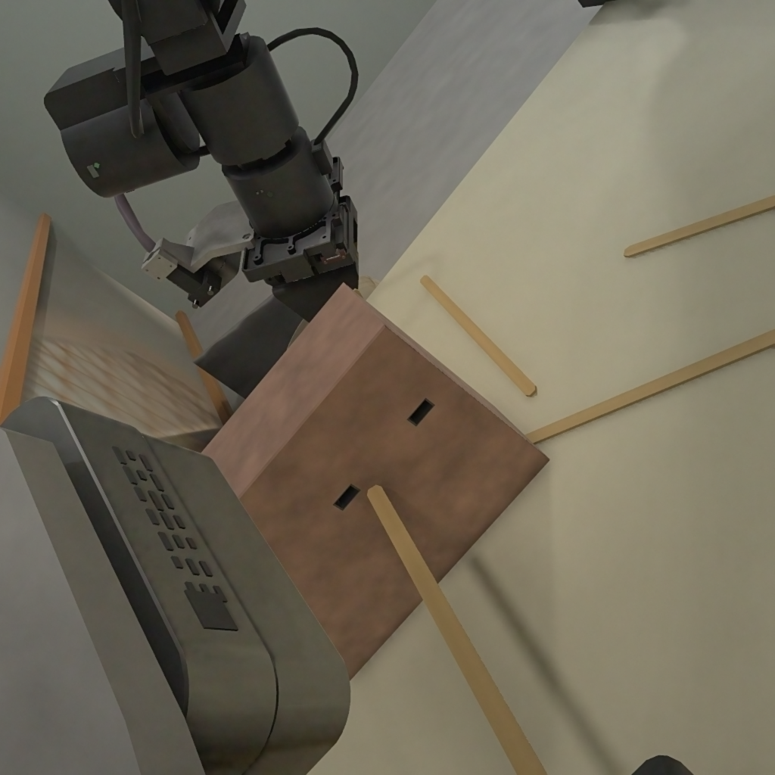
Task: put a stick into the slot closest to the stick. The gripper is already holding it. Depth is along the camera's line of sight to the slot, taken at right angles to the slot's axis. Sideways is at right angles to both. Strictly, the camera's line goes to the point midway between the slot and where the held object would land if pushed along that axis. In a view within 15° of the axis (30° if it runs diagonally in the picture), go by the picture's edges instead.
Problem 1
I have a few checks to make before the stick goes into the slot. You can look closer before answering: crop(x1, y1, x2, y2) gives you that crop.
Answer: crop(300, 430, 420, 550)
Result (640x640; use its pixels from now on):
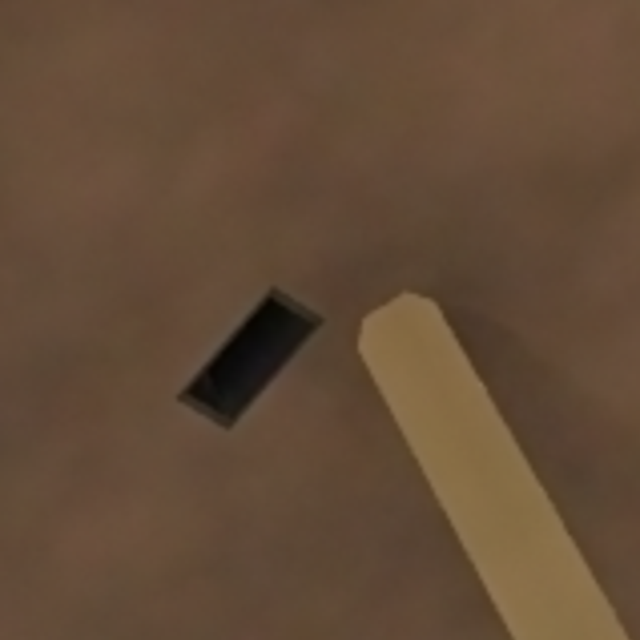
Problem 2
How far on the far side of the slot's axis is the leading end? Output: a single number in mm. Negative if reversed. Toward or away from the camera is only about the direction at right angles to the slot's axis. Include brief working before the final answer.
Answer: Leading end at [389, 311], slot at [250, 358]
Gap along the axis ≈ 5.1 mm
Pushed straight in, it lands at [364, 269]
Its miss has a component of 21.2 px closer to the camera
Scale that way ≈ 12.81 px/mm
Offset = 21.2 / 12.81 = 1.7 mm
Answer: -1.7
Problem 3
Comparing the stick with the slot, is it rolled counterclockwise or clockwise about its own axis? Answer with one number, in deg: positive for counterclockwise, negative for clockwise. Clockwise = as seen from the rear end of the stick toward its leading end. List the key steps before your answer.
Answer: Across its leading end, its midline runs from [356, 332] to [421, 291]
Matched to the slot, that would run from [364, 339] to [414, 284]
So it's rolled about 20° clockwise
Answer: -20
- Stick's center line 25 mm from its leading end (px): [524, 554]
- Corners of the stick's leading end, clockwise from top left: [352, 325], [417, 284], [426, 298], [361, 339]
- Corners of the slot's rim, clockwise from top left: [269, 296], [315, 325], [231, 420], [185, 392]
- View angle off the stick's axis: 39°
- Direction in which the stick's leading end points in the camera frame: [-0.32, -0.44, 0.84]
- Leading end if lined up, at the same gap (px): [273, 402]
